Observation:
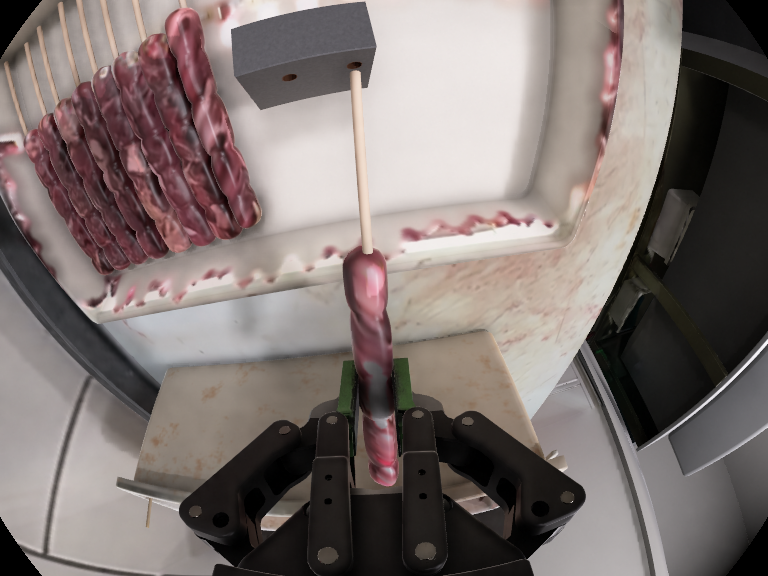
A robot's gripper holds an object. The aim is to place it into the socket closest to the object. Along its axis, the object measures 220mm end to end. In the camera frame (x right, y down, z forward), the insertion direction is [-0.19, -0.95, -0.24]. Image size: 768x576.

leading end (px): (354, 71)
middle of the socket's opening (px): (354, 65)
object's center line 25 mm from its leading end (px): (358, 131)
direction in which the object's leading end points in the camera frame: [-0.06, -0.94, -0.33]
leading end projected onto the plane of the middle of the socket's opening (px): (353, 65)
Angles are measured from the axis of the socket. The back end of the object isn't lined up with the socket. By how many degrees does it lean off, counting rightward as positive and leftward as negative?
-7°
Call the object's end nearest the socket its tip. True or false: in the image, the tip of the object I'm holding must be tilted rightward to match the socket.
False
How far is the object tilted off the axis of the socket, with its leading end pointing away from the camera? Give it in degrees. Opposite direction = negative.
-5
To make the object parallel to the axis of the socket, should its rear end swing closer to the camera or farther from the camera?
closer
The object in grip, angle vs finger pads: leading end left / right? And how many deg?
1° left
